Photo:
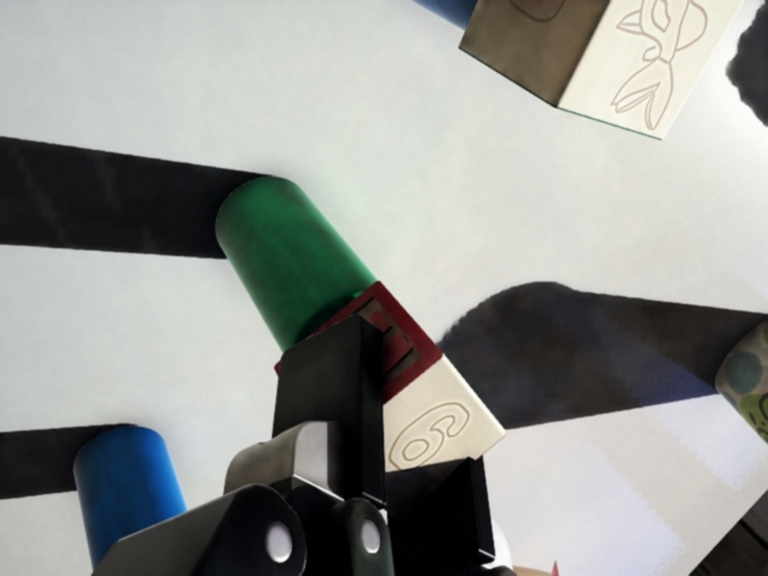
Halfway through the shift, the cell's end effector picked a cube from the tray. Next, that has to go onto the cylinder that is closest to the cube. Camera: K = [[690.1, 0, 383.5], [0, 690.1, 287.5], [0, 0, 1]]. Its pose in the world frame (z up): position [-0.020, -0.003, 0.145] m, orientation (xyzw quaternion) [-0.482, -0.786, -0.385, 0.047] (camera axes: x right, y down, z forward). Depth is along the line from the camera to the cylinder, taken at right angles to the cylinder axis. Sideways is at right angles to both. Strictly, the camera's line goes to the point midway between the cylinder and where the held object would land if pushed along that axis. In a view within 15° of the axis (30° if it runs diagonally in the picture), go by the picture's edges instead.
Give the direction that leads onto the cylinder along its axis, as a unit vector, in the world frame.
[0.00, 0.00, -1.00]
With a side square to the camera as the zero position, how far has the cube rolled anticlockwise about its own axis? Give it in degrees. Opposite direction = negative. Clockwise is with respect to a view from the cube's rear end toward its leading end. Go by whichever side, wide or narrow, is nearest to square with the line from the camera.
7
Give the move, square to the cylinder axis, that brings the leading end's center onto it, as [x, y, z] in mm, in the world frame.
[-0.2, -0.5, 0.0]
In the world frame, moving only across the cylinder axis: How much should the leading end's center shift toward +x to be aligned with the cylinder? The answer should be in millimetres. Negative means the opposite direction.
-0.2
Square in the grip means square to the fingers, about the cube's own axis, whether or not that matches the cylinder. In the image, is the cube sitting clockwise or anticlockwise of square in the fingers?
clockwise
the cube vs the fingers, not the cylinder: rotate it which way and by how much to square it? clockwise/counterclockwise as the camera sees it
counterclockwise, 10°
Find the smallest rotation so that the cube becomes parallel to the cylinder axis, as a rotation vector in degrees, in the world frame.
[-6, 4, 0]
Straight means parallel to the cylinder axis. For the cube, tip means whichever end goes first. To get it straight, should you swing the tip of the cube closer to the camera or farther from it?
closer
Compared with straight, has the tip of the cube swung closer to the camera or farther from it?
farther
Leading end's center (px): (361, 359)
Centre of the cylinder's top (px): (349, 342)
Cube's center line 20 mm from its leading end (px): (397, 413)
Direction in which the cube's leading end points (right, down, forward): [-0.40, -0.47, 0.78]
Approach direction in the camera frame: [-0.45, -0.56, 0.70]
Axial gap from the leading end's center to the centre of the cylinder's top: 6.2 mm
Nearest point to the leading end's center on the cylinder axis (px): (360, 358)
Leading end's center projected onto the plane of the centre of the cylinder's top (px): (350, 343)
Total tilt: 7°
